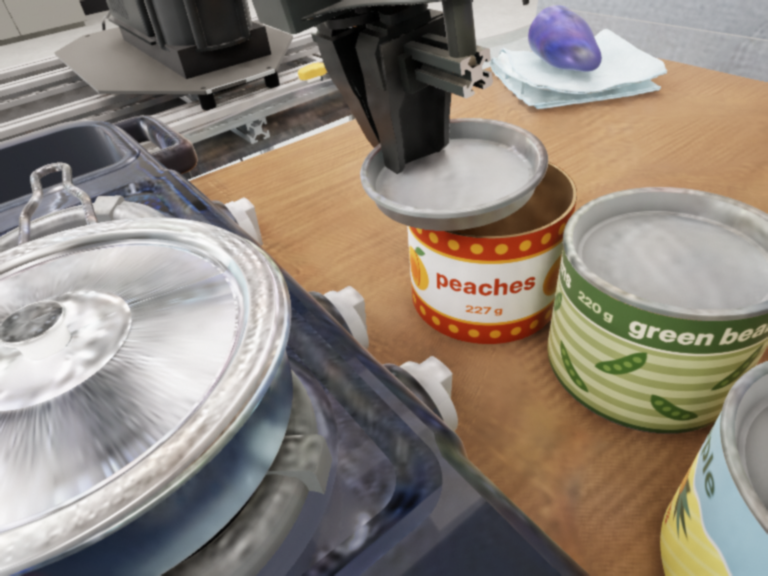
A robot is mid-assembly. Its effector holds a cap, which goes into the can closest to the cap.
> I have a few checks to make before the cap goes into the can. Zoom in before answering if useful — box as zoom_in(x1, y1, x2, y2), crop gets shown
zoom_in(270, 0, 680, 410)
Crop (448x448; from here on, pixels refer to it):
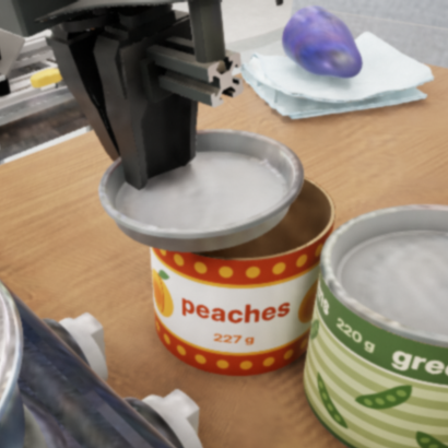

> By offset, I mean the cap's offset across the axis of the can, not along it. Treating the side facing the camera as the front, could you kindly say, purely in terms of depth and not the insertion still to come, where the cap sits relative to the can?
In front of it

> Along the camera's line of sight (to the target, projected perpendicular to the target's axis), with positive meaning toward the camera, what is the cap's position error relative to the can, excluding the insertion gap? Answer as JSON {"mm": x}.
{"mm": 10}

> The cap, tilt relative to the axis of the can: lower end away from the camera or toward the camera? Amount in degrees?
Away, 1.6°

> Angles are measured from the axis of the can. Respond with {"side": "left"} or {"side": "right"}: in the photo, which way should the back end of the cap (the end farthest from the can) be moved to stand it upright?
{"side": "right"}

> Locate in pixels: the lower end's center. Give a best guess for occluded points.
(199, 199)

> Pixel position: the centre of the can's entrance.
(239, 207)

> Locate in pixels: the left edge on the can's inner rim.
(151, 208)

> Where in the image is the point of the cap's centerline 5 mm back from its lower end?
(199, 186)

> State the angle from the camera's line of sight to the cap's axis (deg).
58.8°

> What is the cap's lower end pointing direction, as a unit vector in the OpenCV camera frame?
[0.15, 0.73, 0.66]

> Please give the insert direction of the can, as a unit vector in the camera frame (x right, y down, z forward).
[0.09, 0.75, 0.65]

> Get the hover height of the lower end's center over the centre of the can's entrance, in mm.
9 mm

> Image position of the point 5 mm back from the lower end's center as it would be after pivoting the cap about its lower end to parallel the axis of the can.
(199, 185)

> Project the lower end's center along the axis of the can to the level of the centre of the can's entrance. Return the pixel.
(200, 222)
